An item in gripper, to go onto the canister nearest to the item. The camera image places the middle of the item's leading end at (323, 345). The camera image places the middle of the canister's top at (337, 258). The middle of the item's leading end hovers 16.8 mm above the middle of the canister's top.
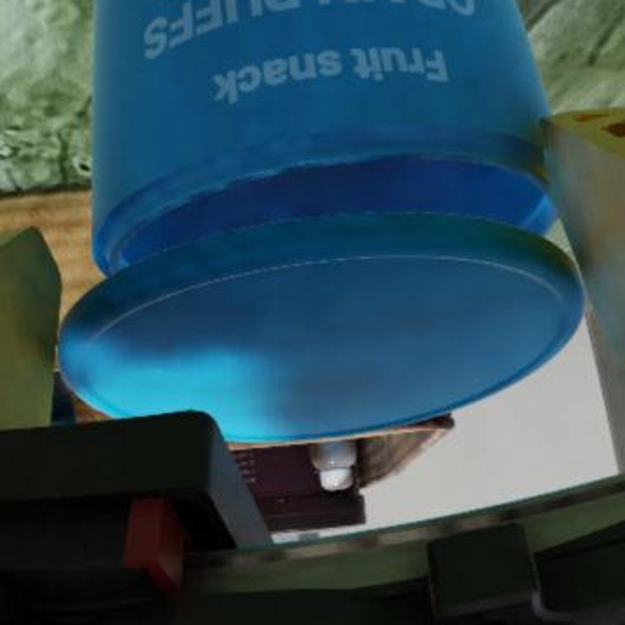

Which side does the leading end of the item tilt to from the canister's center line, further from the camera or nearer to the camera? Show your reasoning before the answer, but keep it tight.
Leading end at (323, 345)
10 mm back along its center line: (329, 393)
If it were straight, that would be at (329, 395)
The difference has a component of 1.3 px nearer to the camera
At about 0.93 px/mm, that's 1.3 / 0.93 = 1.4 mm
Its back end leans asin(1.4 / 10) = 8° that way, so its leading end points further from the camera
So: Further
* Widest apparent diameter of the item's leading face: 525 px
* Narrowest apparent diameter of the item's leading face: 204 px
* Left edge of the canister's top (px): (115, 285)
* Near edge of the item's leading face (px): (301, 216)
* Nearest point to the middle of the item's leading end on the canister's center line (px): (349, 339)
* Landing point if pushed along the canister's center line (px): (313, 265)
